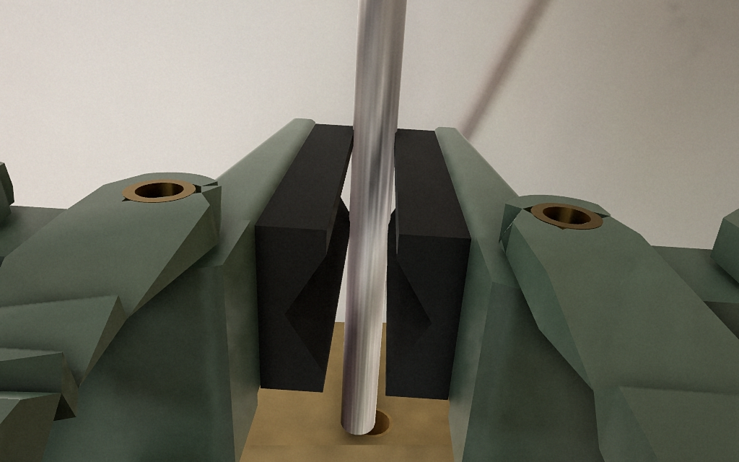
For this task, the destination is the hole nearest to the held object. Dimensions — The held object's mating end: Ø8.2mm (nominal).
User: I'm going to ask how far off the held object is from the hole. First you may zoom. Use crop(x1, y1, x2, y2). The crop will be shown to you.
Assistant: crop(260, 282, 440, 462)
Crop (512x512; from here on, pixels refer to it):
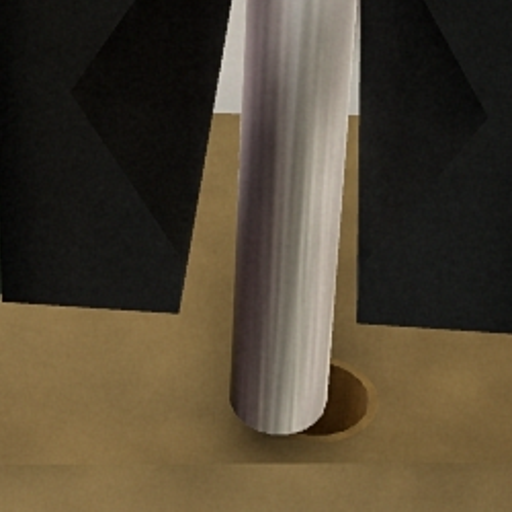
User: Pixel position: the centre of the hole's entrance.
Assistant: [314, 397]
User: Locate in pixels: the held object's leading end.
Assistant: [277, 400]
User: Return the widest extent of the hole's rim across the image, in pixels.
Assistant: 111
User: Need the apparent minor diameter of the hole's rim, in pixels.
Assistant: 74
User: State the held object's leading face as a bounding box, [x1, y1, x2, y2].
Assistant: [229, 366, 326, 437]
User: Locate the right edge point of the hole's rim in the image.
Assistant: [369, 400]
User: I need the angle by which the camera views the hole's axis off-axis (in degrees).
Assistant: 51
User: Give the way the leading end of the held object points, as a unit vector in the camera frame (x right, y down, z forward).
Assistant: [-0.05, 0.91, 0.40]
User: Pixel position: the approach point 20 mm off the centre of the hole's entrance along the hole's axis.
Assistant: [326, 193]
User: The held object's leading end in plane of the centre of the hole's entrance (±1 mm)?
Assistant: yes
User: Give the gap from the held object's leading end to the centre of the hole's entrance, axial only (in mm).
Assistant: 1
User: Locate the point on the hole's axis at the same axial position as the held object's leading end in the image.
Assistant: [314, 388]
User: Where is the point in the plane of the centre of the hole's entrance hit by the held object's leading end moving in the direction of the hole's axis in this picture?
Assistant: [277, 409]
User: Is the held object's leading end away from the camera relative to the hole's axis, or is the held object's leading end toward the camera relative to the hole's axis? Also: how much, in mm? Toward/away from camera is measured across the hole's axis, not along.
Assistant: 2 mm toward
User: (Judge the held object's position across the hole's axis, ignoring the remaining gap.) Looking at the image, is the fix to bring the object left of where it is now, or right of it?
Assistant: The fix is to bring it right.
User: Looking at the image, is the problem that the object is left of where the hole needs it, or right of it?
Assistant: It's left of it.
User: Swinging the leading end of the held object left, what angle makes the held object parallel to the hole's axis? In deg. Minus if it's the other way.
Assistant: 0
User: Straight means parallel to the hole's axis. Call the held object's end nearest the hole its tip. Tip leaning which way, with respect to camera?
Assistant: Away from the camera.
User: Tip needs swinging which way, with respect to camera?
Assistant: Toward the camera.
